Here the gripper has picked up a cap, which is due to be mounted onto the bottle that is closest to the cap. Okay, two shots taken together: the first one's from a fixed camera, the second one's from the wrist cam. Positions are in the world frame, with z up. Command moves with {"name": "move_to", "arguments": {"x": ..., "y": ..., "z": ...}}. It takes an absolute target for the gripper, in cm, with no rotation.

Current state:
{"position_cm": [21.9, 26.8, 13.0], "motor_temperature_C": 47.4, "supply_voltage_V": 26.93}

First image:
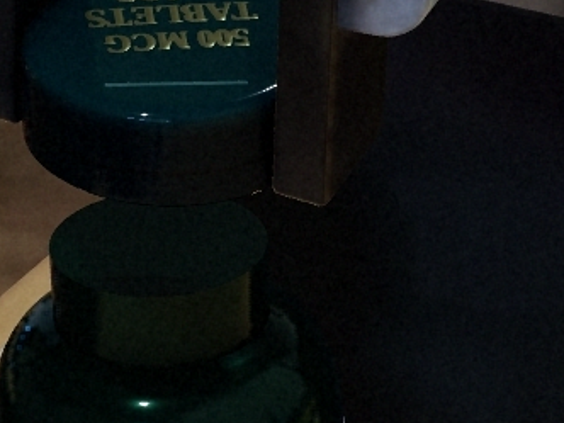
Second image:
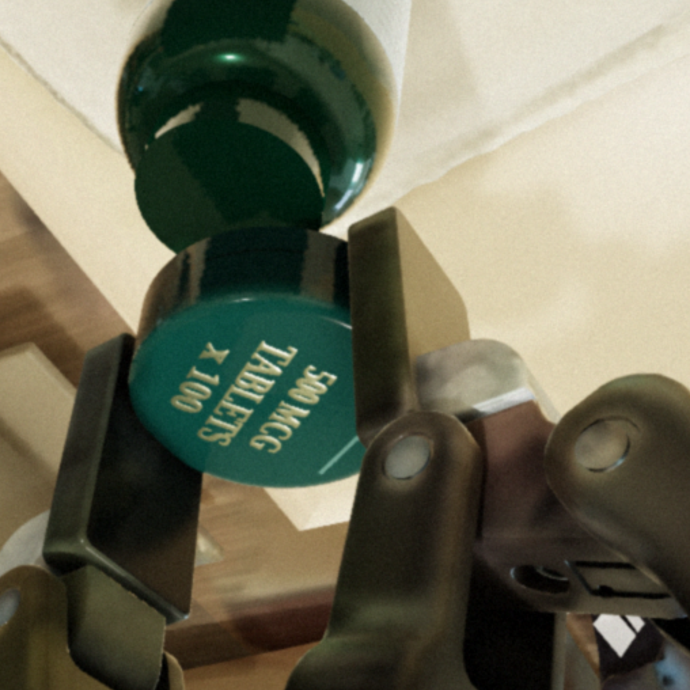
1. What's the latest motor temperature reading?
47.4 C
